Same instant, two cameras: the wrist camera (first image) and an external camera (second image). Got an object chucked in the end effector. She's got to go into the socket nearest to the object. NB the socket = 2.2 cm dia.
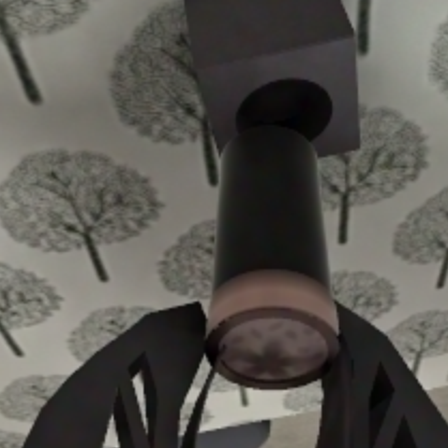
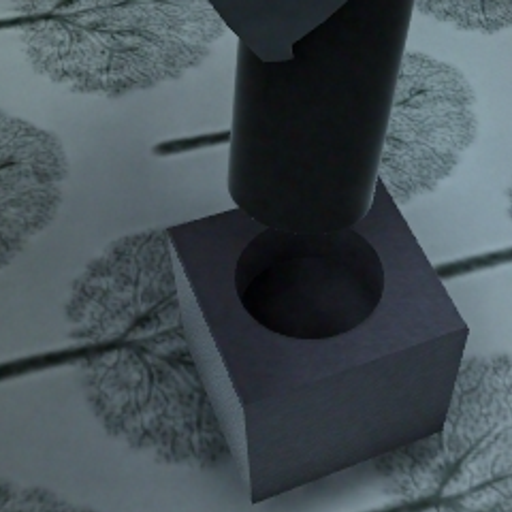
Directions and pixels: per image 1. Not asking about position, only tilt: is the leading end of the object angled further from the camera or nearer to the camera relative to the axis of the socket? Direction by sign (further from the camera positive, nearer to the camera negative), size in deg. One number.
10

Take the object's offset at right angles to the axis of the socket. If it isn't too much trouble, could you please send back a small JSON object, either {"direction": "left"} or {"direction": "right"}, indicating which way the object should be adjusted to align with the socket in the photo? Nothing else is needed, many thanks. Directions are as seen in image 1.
{"direction": "right"}

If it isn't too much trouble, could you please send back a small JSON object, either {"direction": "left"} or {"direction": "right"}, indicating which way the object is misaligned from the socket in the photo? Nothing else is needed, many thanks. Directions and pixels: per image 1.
{"direction": "left"}

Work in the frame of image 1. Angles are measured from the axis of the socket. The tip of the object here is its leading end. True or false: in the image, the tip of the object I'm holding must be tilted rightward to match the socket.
False

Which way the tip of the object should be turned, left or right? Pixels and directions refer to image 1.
It should be turned to the left.
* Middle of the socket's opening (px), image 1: (284, 116)
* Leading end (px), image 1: (268, 165)
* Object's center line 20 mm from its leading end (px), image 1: (270, 233)
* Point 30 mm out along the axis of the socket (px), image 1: (313, 223)
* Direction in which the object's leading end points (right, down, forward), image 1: [0.02, -0.63, 0.77]
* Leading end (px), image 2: (300, 186)
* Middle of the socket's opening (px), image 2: (310, 276)
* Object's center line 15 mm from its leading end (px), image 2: (313, 96)
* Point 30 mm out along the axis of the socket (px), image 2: (312, 134)
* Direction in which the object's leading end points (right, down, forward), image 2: [-0.20, 0.70, 0.69]
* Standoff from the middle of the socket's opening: 13.6 mm
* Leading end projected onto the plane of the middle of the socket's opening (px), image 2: (300, 245)
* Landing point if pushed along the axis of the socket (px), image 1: (258, 120)

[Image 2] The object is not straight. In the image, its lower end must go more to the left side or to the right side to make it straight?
right

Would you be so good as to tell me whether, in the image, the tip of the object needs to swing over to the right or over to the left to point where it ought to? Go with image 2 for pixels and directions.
It needs to swing 6° over to the right.
